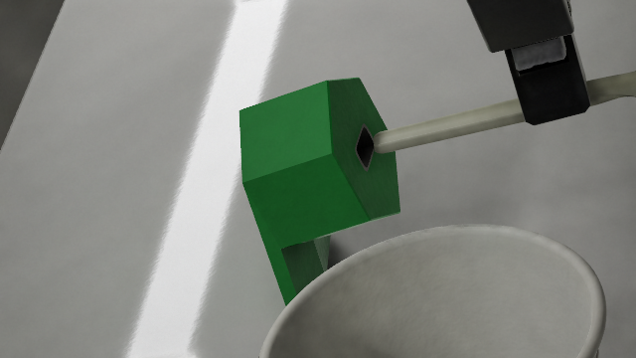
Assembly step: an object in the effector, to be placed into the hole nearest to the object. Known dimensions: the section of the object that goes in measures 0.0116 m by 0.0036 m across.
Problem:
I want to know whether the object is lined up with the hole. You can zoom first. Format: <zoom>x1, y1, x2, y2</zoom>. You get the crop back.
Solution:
<zoom>320, 40, 500, 220</zoom>
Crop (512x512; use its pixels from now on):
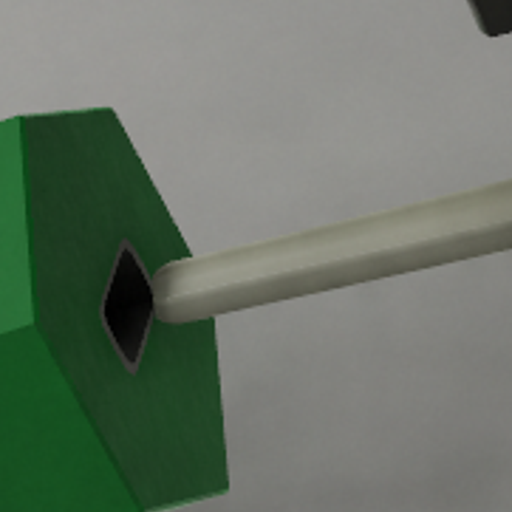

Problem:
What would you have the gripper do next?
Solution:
Tilt the object's rear end 4.8 degrees toward the top of the picture and 14.0 degrees nearer to the camera, pivoting on its leading end. Then guide it straight in.
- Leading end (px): (154,297)
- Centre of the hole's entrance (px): (128,305)
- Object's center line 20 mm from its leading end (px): (319,258)
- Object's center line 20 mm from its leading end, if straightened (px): (306,247)
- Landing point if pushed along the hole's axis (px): (124,307)
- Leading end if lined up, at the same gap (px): (159,295)
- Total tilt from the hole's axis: 14.7 degrees
